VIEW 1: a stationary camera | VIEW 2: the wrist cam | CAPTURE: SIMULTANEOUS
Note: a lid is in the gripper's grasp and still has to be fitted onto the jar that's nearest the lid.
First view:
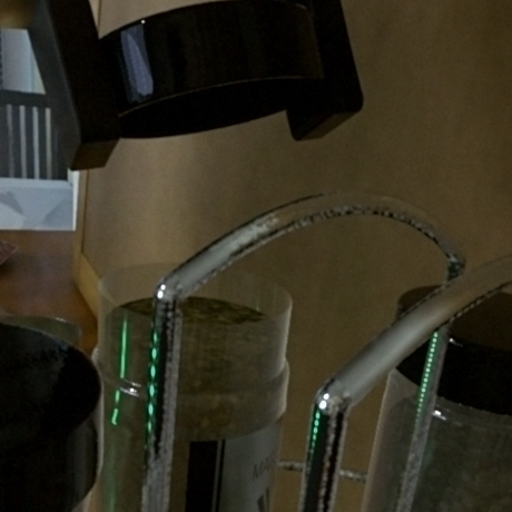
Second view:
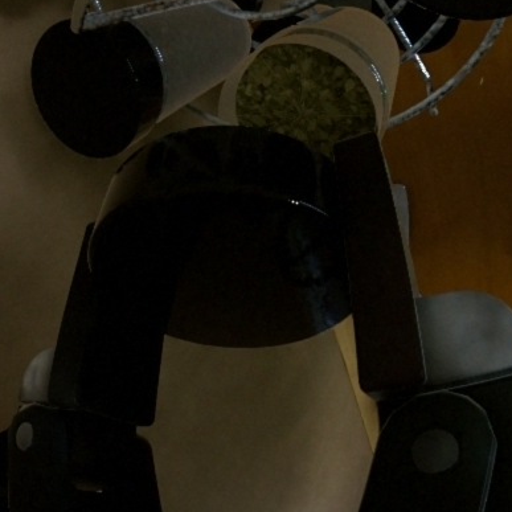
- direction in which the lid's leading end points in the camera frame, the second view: [0.07, -0.74, 0.67]
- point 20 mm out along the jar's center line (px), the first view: [202, 231]
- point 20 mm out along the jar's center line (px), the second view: [278, 146]
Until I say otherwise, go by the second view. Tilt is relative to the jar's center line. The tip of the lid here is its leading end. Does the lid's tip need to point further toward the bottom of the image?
Yes
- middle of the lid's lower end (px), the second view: [232, 230]
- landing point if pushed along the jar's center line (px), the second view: [298, 138]
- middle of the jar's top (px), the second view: [302, 115]
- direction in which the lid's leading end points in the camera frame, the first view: [0.21, 0.96, 0.20]
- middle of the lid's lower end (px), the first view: [215, 111]
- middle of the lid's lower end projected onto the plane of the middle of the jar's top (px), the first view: [200, 314]
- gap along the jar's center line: 43 mm
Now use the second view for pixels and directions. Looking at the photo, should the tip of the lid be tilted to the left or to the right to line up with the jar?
To the right.
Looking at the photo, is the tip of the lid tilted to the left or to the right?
To the left.
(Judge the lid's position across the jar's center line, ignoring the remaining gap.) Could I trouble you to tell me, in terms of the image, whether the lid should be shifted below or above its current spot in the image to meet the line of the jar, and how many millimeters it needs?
Above, 7 mm
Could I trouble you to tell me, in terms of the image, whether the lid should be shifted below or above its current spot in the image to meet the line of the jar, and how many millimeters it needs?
Above, 7 mm
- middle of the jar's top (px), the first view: [195, 324]
